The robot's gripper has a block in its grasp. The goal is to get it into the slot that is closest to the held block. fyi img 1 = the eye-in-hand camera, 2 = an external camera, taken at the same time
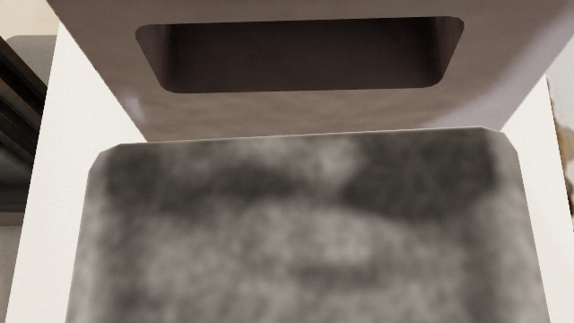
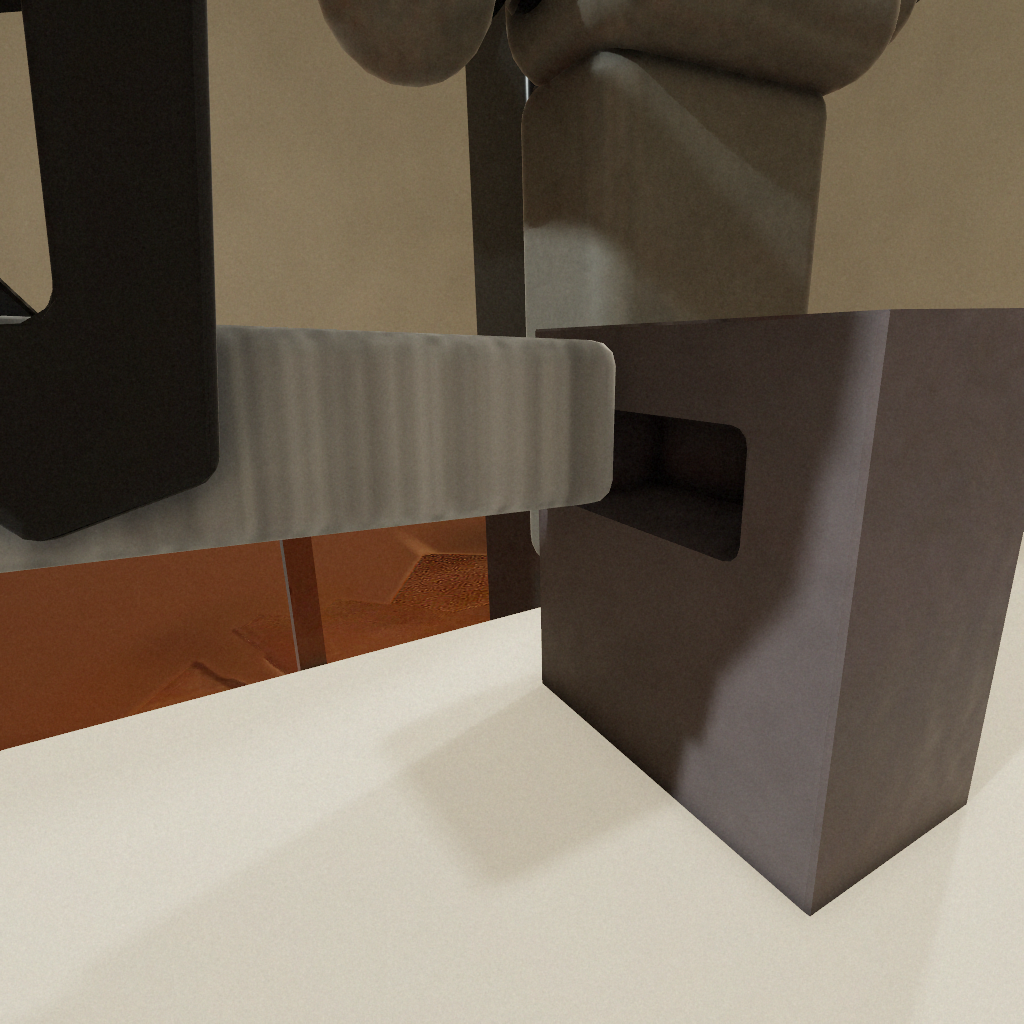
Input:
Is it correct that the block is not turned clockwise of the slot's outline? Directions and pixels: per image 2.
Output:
Yes

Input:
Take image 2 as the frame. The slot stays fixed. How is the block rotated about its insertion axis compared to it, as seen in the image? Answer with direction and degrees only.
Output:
counterclockwise 3 degrees

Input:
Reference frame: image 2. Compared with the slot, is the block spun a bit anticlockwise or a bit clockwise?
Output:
anticlockwise

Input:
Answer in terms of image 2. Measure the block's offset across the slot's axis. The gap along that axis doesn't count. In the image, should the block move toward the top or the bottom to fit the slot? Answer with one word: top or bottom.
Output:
bottom

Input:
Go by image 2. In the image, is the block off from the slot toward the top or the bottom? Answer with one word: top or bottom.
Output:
top

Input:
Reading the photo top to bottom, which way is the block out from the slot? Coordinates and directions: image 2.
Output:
Toward the top

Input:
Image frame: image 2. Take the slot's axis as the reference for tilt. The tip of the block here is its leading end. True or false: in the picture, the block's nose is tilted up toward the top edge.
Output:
False

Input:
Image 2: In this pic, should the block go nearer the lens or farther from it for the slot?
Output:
Farther

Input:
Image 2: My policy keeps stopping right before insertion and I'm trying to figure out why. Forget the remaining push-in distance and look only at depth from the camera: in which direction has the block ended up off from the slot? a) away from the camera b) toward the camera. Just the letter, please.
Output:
b

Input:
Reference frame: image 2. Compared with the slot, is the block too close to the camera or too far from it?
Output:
Too close
